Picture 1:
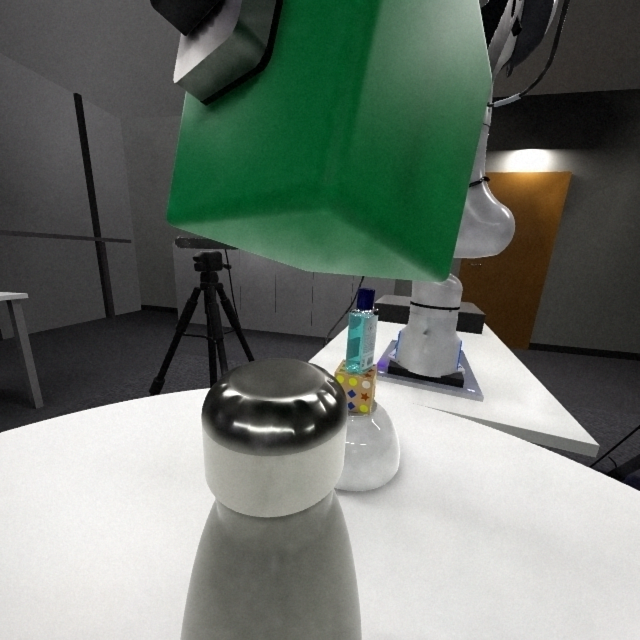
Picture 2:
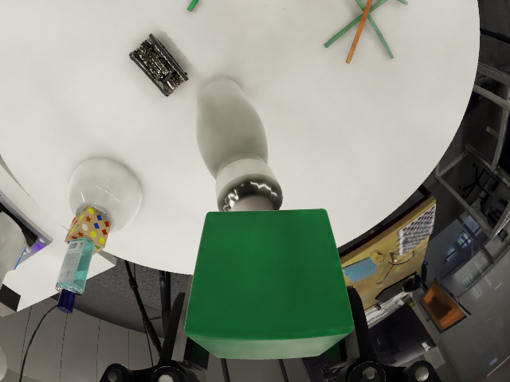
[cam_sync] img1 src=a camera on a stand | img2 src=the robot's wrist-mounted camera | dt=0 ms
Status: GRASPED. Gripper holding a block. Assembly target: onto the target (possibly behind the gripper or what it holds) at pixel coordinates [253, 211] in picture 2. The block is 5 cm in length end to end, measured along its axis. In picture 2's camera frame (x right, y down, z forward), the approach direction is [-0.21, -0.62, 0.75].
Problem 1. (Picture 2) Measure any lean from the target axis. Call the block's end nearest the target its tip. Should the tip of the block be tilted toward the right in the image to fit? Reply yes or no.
no
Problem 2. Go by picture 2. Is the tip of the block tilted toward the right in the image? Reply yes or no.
yes
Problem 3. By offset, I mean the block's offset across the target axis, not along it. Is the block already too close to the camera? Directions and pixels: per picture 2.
Yes
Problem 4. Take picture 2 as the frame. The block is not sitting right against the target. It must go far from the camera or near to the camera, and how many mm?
Far from the camera, by 11 mm.
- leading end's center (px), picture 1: [311, 256]
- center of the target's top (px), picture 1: [278, 375]
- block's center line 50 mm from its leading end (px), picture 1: [353, 39]
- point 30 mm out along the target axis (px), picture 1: [279, 273]
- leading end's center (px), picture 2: [266, 245]
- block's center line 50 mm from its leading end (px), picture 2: [268, 351]
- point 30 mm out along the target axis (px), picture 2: [265, 250]
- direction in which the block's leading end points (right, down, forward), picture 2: [0.01, -0.65, 0.76]
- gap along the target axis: 35 mm
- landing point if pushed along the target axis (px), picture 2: [251, 197]
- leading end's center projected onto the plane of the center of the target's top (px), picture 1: [306, 388]
